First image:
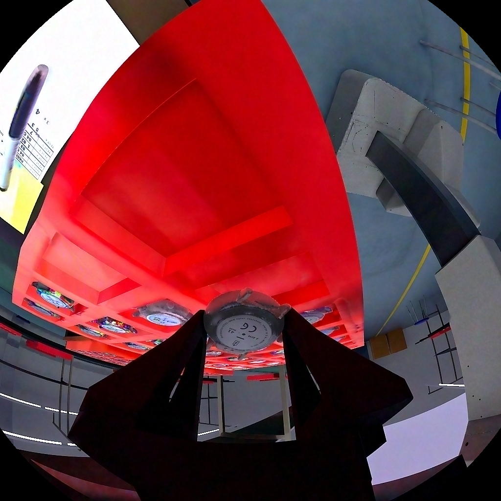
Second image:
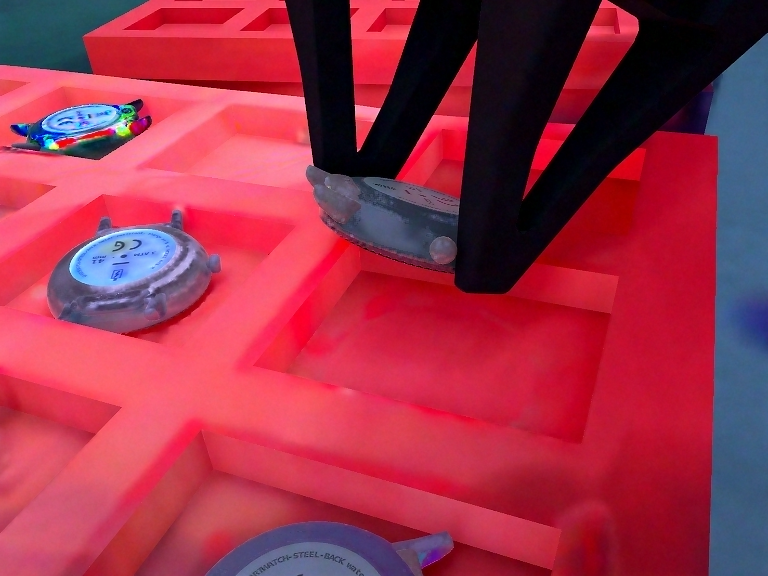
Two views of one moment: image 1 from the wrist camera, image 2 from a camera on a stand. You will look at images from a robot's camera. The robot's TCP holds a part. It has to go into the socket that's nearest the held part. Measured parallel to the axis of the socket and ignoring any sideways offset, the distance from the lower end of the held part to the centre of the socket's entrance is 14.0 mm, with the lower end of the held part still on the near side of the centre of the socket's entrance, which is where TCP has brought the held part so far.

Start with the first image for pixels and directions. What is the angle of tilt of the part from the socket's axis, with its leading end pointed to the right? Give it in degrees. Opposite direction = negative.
1
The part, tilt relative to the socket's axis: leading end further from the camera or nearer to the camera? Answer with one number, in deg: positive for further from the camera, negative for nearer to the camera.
26
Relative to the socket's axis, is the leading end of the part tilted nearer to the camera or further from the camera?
further
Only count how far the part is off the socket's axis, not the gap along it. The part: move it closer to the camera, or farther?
Farther
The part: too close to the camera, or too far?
Too close
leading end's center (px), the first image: x=243, y=318
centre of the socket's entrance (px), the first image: x=265, y=294
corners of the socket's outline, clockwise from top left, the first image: x=187, y=291, x=308, y=250, x=331, y=293, x=240, y=318
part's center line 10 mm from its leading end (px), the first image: x=243, y=332
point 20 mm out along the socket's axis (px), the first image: x=268, y=327
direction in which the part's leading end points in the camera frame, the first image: [-0.02, -0.46, 0.89]
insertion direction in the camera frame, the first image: [-0.06, -0.80, 0.60]
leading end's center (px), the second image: x=409, y=243
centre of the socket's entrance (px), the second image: x=447, y=319
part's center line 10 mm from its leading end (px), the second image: x=422, y=200
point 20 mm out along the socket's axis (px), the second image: x=446, y=243
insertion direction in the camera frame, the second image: [0.06, 0.81, 0.59]
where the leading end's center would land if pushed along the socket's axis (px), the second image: x=411, y=293
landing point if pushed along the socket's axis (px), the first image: x=242, y=295
